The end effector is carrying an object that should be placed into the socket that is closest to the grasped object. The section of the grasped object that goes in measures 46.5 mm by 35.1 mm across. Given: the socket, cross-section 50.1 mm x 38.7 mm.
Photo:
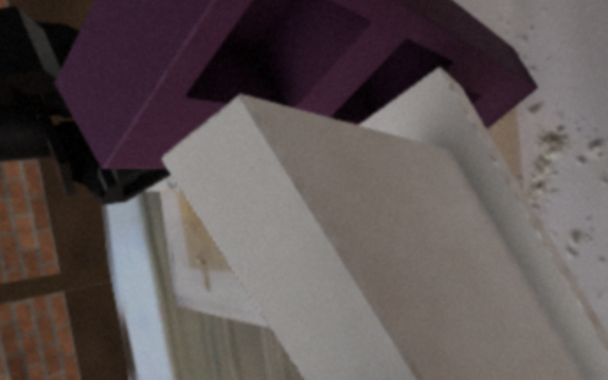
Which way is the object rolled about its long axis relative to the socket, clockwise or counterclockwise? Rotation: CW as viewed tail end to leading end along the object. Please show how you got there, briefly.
Across its leading end, its midline runs from (369, 134) to (451, 76)
Matched to the socket, that would run from (374, 134) to (447, 74)
So it's rolled about 12° clockwise
So: clockwise
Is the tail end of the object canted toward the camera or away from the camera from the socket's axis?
away
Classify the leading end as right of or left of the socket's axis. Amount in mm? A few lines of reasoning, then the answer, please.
Leading end at (409, 105), socket at (394, 89)
Gap along the axis ≈ 9.9 mm
Pushed straight in, it lands at (398, 87)
Its miss has a component of 4.3 px right
Scale that way ≈ 2.2 px/mm
Offset = 4.3 / 2.2 = 2.0 mm
So: right, 2.0 mm
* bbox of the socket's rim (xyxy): [328, 38, 454, 127]
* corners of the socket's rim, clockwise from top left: (406, 38), (454, 62), (384, 127), (328, 118)
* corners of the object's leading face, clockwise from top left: (350, 129), (439, 65), (460, 85), (385, 137)
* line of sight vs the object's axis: 71 degrees
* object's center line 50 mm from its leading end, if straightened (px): (465, 199)
